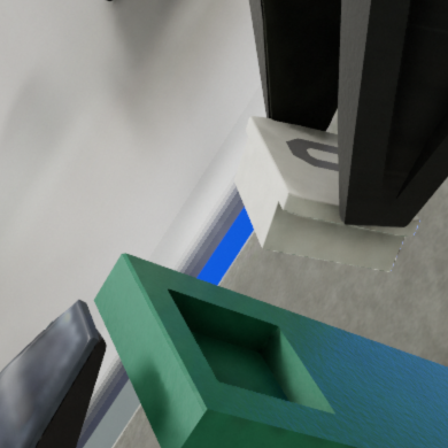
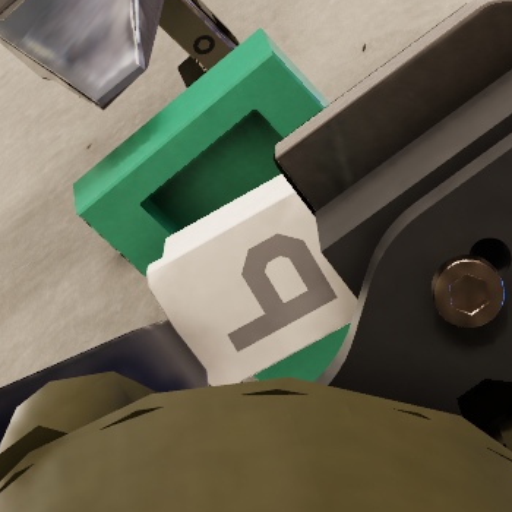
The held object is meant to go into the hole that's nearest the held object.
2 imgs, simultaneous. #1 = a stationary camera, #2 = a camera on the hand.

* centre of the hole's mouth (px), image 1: [250, 350]
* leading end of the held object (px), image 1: [309, 226]
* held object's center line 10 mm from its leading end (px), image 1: [330, 171]
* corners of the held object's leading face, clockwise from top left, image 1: [233, 181], [351, 205], [390, 273], [261, 249]
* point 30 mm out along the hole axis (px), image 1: [347, 208]
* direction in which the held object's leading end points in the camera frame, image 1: [-0.33, 0.81, 0.49]
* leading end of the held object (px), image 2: [263, 261]
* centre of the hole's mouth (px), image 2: [242, 202]
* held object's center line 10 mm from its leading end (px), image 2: [265, 286]
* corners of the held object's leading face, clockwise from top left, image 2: [164, 238], [293, 167], [362, 284], [235, 354]
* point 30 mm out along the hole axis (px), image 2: [277, 301]
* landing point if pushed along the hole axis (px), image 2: [236, 185]
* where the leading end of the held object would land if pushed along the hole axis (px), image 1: [232, 341]

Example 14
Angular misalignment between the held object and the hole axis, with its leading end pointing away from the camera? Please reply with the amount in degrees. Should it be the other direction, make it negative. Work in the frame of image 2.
14.6

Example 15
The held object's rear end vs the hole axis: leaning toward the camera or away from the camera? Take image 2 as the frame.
toward

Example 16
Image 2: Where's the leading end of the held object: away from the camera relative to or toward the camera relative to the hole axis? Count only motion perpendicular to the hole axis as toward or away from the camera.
toward

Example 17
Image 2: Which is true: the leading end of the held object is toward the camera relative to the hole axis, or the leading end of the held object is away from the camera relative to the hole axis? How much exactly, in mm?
toward, 4 mm

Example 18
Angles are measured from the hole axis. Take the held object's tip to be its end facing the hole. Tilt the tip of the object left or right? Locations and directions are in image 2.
Left

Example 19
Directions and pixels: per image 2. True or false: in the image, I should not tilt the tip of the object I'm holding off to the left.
False

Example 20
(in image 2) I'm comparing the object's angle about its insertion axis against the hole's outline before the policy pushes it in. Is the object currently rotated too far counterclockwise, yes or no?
No.

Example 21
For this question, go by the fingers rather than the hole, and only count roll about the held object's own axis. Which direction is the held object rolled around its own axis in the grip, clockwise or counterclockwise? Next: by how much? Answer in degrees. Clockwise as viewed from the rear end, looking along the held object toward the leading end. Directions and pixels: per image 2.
clockwise, 7.2°

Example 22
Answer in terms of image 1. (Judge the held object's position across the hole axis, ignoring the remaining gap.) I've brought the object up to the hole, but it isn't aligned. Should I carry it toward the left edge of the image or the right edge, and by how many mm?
The right edge, 3 mm

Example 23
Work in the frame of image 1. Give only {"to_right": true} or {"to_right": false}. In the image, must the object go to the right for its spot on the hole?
{"to_right": true}
